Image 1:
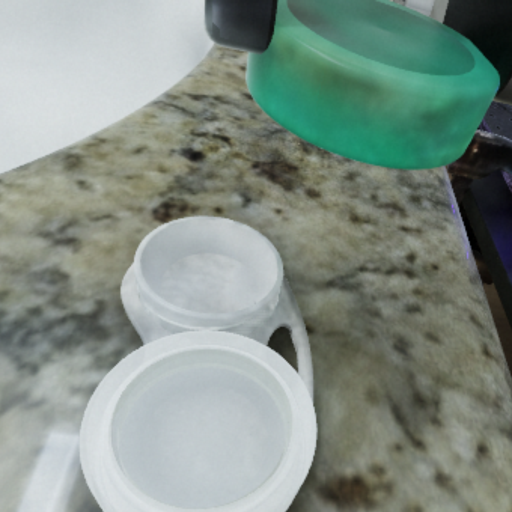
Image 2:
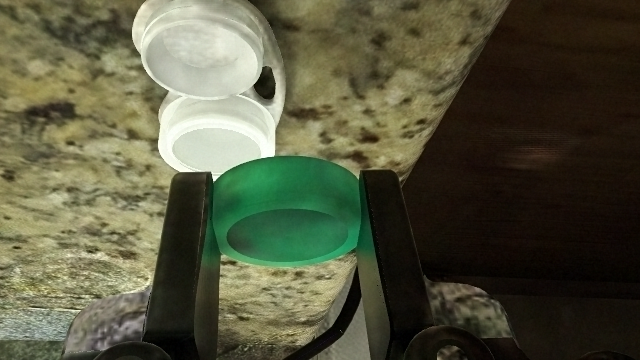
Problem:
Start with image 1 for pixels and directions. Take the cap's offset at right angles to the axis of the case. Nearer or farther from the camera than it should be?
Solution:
farther

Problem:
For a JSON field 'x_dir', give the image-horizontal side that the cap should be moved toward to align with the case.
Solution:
left

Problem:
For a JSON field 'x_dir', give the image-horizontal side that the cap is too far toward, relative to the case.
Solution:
right

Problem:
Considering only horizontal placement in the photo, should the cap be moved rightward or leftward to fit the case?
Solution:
It should be moved leftward.
